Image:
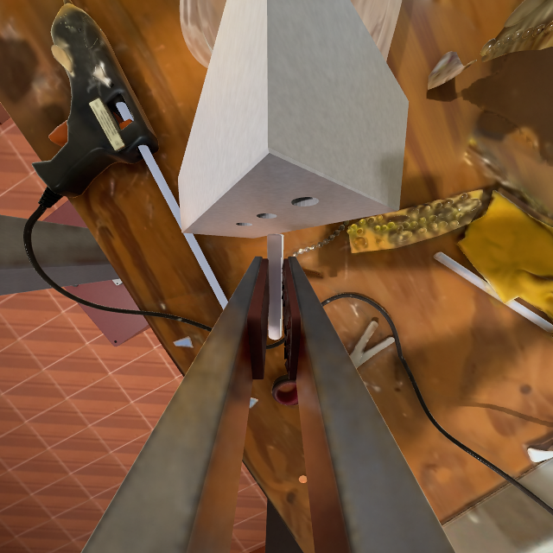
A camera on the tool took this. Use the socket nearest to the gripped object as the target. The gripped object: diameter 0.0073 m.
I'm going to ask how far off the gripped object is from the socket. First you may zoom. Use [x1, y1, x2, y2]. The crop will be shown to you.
[220, 170, 360, 310]
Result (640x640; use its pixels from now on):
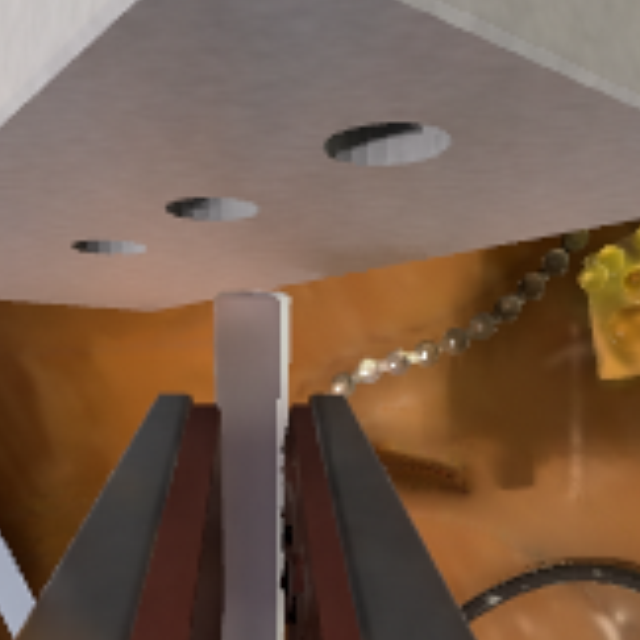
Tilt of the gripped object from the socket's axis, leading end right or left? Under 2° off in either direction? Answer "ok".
ok
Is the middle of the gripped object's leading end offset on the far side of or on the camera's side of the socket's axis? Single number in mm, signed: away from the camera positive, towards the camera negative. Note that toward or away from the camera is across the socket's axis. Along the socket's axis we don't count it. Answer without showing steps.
-3.2
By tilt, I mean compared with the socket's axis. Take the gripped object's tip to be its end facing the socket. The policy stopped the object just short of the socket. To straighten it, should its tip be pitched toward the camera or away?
Its tip should be pitched away from the camera.
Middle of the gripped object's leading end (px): (251, 292)
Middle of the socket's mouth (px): (212, 209)
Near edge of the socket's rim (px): (210, 197)
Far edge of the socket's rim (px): (213, 220)
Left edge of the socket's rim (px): (164, 209)
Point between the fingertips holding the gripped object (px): (251, 497)
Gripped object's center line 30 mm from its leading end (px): (251, 578)
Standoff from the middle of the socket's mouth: 8.3 mm
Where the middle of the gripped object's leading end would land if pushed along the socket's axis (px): (251, 201)
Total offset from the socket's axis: 5.0 mm
